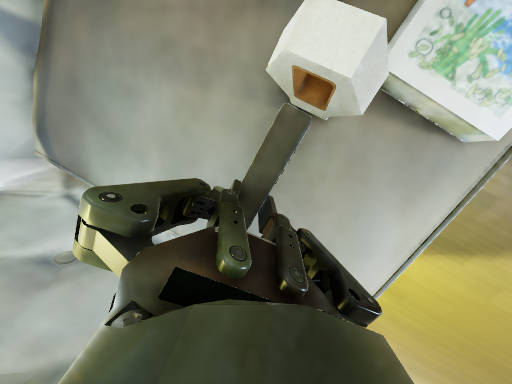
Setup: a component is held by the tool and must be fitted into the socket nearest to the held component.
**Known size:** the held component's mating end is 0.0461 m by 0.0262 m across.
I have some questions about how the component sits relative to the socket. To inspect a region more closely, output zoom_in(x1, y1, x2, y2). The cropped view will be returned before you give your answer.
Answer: zoom_in(210, 40, 430, 260)
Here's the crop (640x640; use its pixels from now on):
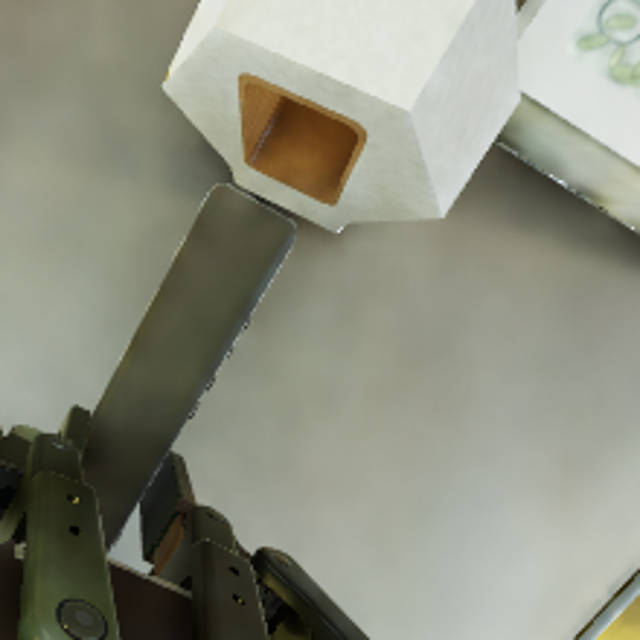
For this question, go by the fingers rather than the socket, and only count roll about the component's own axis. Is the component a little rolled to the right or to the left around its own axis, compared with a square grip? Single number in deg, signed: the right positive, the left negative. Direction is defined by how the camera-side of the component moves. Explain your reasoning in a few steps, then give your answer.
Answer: Across its leading end, its midline runs from (217, 197) to (288, 238)
Square in the fingers, that would run from (218, 196) to (286, 239)
So it's rolled about 12° to the left
Answer: -12
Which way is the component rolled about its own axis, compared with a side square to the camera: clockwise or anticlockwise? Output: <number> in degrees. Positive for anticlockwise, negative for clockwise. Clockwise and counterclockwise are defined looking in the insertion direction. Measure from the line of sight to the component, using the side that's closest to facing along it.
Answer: 1
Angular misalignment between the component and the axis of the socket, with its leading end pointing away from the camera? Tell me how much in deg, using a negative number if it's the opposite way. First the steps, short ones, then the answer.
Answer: If it were straight, the component would be seen about 77° from end-on
It's seen about 78° from end-on
Its tail end leans 78 - 77 = 1° further from the camera, so its leading end points nearer to the camera
Answer: -1
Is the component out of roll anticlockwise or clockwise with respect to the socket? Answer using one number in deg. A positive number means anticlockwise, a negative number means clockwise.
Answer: -8
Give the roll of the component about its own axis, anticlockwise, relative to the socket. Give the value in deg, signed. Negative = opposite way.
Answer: -8
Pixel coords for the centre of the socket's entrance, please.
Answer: (294, 150)
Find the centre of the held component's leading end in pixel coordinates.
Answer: (253, 217)
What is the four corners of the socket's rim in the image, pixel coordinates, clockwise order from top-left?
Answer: (243, 77), (362, 131), (330, 203), (248, 164)
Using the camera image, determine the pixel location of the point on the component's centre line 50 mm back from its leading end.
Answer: (169, 365)
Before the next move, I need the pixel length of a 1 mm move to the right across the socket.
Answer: 3.5
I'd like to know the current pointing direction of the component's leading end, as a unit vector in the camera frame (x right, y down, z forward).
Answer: [0.47, -0.83, -0.29]
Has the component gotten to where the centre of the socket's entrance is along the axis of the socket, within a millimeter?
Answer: no
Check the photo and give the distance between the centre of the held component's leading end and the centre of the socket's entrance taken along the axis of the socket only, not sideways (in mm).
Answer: 20.1 mm
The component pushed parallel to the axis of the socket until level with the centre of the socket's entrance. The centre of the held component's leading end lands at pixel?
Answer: (290, 149)
